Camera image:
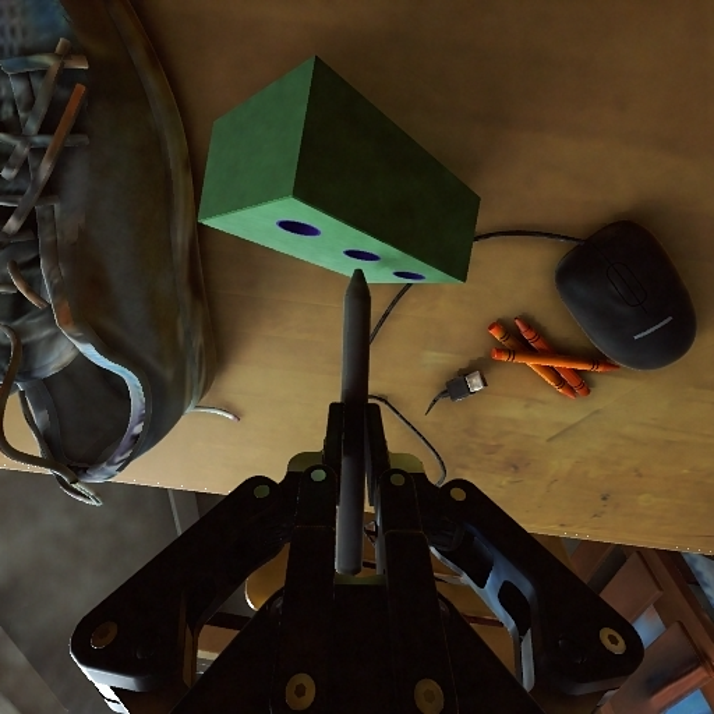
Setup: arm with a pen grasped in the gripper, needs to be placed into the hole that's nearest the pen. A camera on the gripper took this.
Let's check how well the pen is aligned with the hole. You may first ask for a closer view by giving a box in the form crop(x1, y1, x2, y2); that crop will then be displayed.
crop(270, 220, 410, 360)
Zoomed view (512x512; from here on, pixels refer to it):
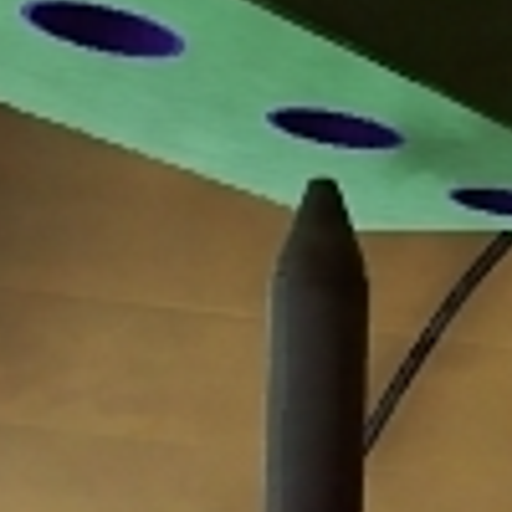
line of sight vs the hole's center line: 76°
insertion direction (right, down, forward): [0.17, -0.99, -0.02]
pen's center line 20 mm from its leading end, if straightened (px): (295, 341)
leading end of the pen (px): (323, 176)
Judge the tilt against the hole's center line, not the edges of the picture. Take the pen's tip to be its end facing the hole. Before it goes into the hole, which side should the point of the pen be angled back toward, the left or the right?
It should be angled back toward the right.
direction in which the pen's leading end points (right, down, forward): [0.03, -1.00, -0.01]
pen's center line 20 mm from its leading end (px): (317, 343)
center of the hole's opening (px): (335, 129)
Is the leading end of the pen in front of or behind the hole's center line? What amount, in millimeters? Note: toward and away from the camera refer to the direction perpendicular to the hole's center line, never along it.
Unclear from this view: probably between 8.0 mm in front and 3.0 mm behind. I'd look again from closer, or from another side.
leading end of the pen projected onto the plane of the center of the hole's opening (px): (331, 130)
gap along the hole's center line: 5.6 mm
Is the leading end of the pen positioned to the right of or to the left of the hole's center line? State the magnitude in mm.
0.5 mm left
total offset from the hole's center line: 0.7 mm
